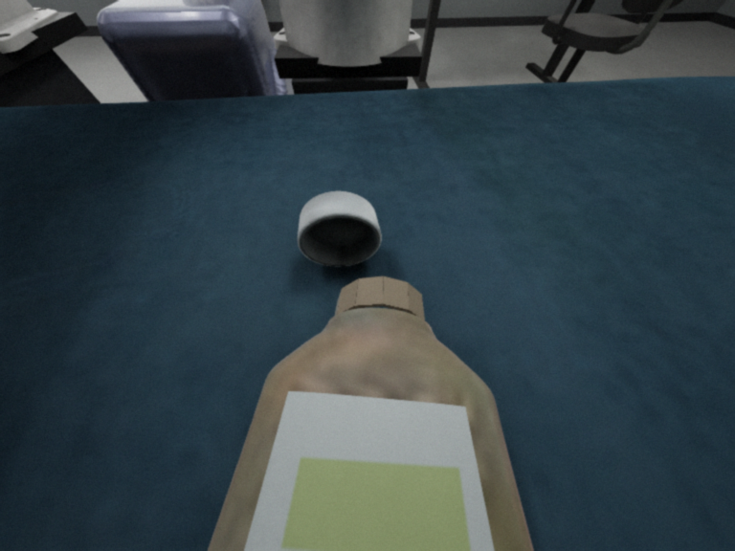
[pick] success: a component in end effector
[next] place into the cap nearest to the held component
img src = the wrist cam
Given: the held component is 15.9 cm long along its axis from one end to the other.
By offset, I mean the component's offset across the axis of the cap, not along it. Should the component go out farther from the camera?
Yes
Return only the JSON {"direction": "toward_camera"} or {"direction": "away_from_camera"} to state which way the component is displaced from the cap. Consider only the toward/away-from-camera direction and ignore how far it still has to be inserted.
{"direction": "toward_camera"}
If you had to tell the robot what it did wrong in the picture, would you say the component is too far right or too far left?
I'd say it's too far right.
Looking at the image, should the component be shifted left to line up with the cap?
Yes
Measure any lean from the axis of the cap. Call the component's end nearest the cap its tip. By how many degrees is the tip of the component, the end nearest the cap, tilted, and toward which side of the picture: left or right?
11° to the right
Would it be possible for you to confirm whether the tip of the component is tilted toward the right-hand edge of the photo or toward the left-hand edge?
It is tilted toward the right-hand edge.
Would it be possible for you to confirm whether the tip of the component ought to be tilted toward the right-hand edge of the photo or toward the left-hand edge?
It ought to be tilted toward the left-hand edge.
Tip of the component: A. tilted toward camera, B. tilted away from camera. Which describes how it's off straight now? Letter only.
B
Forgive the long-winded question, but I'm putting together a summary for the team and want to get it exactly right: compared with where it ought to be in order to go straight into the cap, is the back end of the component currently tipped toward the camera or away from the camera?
Toward
